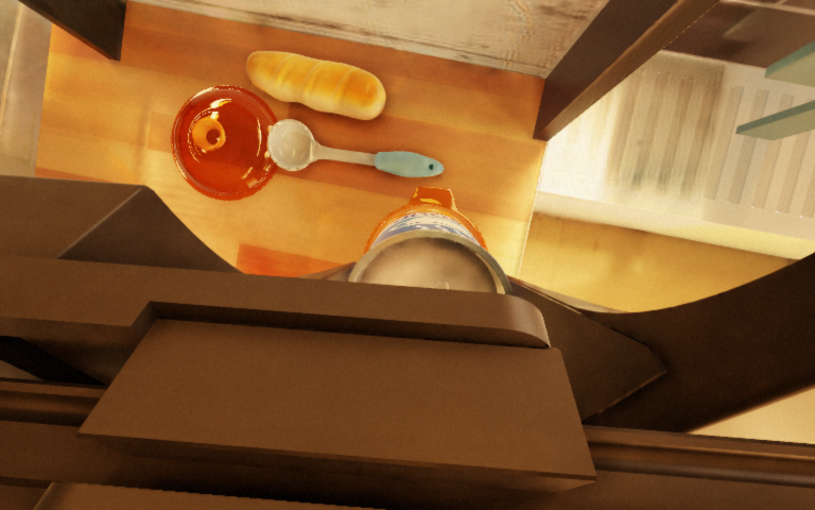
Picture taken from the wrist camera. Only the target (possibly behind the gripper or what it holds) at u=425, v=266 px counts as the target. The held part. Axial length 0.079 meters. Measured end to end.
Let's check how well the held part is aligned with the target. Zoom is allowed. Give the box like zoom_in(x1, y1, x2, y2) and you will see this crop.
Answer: zoom_in(320, 120, 590, 390)
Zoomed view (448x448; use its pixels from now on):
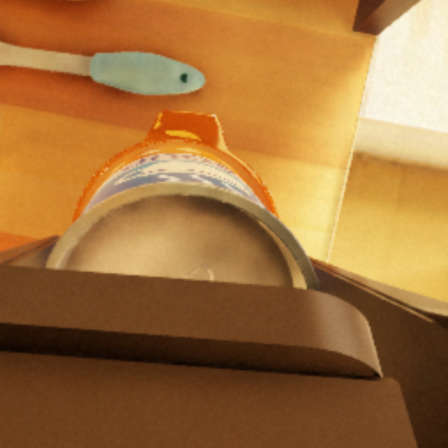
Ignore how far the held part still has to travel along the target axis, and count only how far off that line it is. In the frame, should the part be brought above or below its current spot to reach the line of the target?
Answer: Below
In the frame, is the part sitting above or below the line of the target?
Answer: Above
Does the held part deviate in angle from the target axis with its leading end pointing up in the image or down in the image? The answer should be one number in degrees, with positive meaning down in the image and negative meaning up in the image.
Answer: -12
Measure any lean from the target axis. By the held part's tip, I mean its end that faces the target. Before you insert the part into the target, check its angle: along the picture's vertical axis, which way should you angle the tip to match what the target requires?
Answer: Down
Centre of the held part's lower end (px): (172,230)
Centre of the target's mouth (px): (175,242)
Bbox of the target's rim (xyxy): [75, 141, 276, 340]
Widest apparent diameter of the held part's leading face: 170 px
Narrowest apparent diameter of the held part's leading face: 163 px
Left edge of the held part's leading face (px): (88,230)
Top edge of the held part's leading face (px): (173,145)
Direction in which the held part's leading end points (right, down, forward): [0.04, -0.27, 0.96]
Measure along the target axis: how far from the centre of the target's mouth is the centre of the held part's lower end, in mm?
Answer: Unclear when looking along the axis: probably 0 to 15 mm. A look from the side would settle it.
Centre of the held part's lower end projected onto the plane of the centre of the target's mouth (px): (172,228)
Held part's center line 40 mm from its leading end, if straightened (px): (176,240)
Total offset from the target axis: 5.5 mm
